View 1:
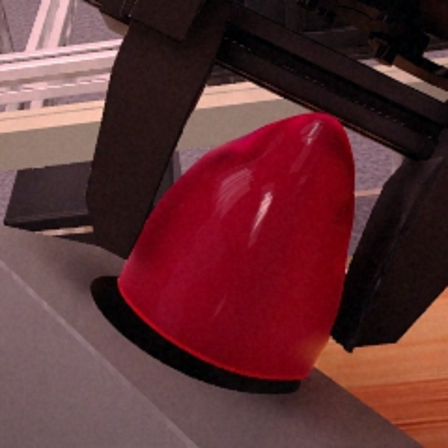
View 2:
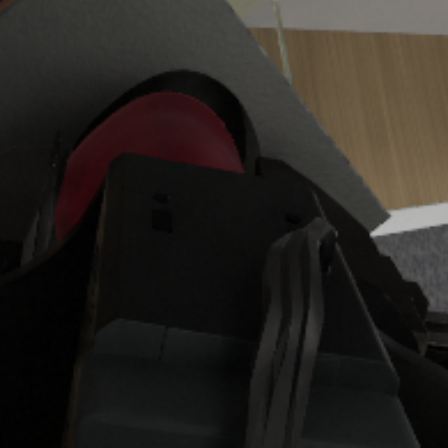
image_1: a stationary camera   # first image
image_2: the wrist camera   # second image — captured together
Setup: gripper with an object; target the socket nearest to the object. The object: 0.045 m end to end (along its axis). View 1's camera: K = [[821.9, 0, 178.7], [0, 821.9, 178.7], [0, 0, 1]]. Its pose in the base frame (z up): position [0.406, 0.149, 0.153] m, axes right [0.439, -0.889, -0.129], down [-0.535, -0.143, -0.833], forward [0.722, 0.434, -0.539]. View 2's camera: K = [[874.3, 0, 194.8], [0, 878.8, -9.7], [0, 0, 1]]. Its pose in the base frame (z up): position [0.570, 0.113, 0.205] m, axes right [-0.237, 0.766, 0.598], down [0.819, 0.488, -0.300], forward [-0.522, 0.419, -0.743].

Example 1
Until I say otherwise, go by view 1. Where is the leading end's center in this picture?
(211, 324)
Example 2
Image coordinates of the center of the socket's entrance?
(192, 333)
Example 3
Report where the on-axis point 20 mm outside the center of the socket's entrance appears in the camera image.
(239, 238)
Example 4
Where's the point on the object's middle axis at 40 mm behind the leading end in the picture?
(305, 135)
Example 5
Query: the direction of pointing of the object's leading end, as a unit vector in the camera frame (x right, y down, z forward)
[-0.43, 0.89, 0.13]
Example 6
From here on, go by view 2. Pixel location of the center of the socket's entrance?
(169, 171)
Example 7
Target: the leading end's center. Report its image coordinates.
(155, 188)
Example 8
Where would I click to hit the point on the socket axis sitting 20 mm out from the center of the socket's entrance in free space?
(175, 202)
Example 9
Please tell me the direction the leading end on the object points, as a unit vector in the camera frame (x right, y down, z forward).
[-0.08, -0.09, 0.99]
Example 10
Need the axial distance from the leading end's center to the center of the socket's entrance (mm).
2.2 mm
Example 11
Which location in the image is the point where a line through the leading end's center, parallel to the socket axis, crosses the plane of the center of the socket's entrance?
(155, 185)
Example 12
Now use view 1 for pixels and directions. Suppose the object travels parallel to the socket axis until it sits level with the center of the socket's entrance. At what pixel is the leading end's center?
(206, 334)
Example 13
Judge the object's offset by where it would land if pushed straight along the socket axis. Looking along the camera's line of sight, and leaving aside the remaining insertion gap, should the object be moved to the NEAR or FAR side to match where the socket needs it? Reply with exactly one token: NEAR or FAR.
NEAR
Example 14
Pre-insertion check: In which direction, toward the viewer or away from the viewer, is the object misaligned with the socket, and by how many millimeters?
Away from the viewer, 3.7 mm
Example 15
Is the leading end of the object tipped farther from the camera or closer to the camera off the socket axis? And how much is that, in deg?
Farther, 0.7°
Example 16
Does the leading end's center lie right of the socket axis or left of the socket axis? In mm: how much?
Right, 2.4 mm
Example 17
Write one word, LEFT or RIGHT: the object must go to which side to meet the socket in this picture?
LEFT
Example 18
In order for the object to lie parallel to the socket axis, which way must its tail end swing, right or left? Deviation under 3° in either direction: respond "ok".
ok
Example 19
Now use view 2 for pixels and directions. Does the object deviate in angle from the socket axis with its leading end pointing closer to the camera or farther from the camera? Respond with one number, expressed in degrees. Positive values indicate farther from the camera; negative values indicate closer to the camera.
0.8
